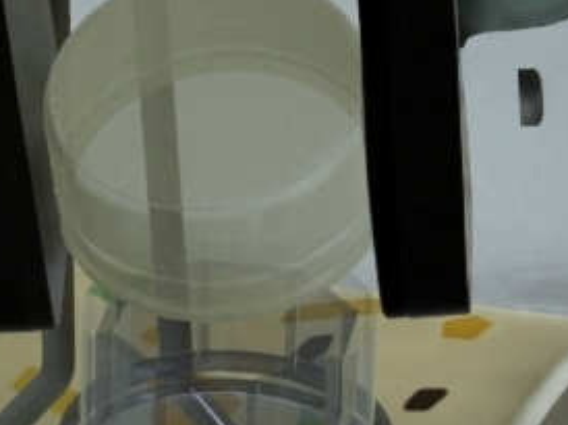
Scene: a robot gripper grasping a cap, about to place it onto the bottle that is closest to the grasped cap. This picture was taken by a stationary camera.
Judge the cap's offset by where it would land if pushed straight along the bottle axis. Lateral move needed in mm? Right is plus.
1 mm

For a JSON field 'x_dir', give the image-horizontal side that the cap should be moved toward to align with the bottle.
right

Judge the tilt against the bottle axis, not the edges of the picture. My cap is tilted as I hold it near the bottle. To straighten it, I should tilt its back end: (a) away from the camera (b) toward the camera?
a

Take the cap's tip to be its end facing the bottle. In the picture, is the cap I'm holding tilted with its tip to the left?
No

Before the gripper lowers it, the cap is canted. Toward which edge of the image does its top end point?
Left
